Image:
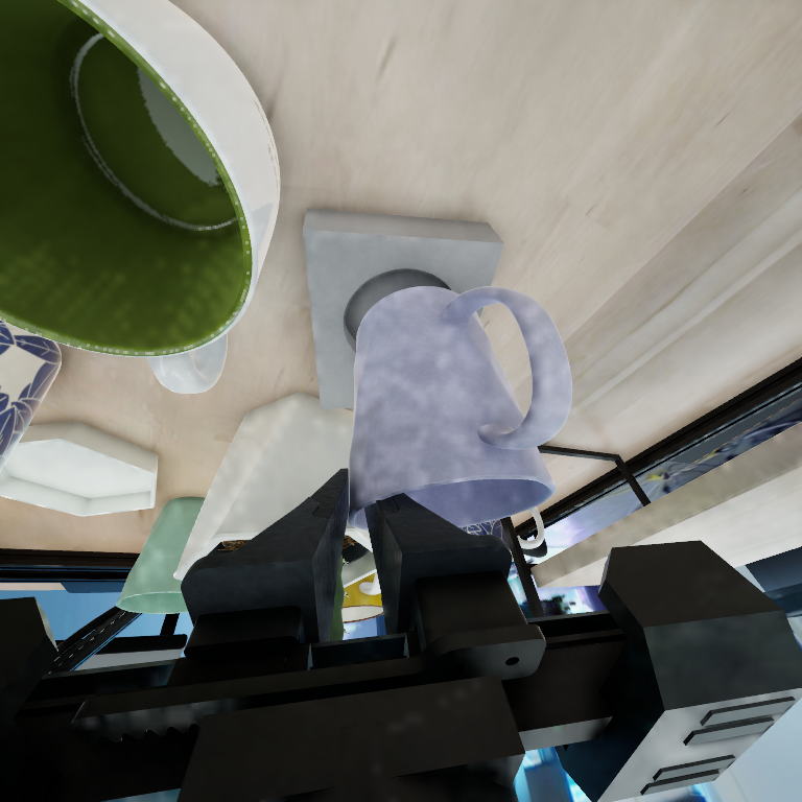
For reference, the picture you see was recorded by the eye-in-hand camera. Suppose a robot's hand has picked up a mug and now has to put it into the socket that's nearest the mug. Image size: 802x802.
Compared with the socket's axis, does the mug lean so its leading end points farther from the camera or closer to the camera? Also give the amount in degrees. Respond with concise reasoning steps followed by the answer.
If it were straight, the mug would be seen about 37° from end-on
It's seen about 48° from end-on
Its rear end leans 48 - 37 = 11° farther from the camera, so its leading end points closer to the camera
Final answer: 11° closer

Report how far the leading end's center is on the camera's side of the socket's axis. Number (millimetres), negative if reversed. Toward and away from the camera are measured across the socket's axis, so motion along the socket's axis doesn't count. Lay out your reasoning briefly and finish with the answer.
Leading end at x=417, y=334, socket at x=402, y=325
Gap along the axis ≈ 16.9 mm
Pushed straight in, it lands at x=413, y=317
Its miss has a component of 4.5 px closer to the camera
Scale that way ≈ 1.36 px/mm
Offset = 4.5 / 1.36 = 3.3 mm
Final answer: 3.3

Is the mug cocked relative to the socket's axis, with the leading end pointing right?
Yes

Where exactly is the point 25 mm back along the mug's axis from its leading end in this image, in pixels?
x=423, y=368

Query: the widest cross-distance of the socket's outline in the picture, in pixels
117

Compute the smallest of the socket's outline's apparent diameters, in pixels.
98

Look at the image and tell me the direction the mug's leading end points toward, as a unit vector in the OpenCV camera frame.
[-0.11, -0.85, 0.52]
